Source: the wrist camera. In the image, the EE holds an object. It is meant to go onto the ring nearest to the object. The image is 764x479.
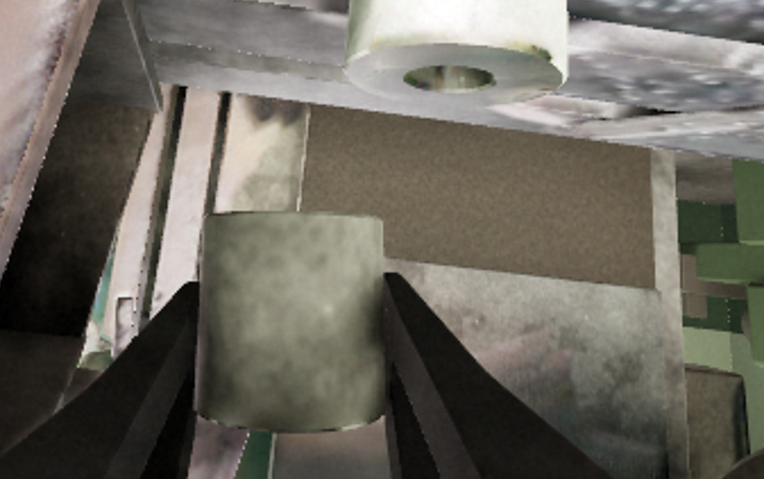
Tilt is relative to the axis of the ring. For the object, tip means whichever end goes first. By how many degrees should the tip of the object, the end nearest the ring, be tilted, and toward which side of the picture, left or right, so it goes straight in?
6° to the right
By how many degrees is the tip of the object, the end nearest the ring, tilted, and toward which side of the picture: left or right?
6° to the left
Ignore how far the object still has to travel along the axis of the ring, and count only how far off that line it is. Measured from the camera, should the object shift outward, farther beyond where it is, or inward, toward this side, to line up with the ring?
Inward
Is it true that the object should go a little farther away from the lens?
No
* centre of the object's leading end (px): (292, 217)
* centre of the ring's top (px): (449, 80)
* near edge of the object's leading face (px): (280, 210)
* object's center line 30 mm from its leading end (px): (289, 389)
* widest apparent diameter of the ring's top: 223 px
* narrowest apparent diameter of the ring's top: 66 px
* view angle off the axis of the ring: 73 deg
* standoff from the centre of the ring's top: 28.2 mm
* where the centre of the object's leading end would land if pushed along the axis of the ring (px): (308, 77)
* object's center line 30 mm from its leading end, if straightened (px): (274, 387)
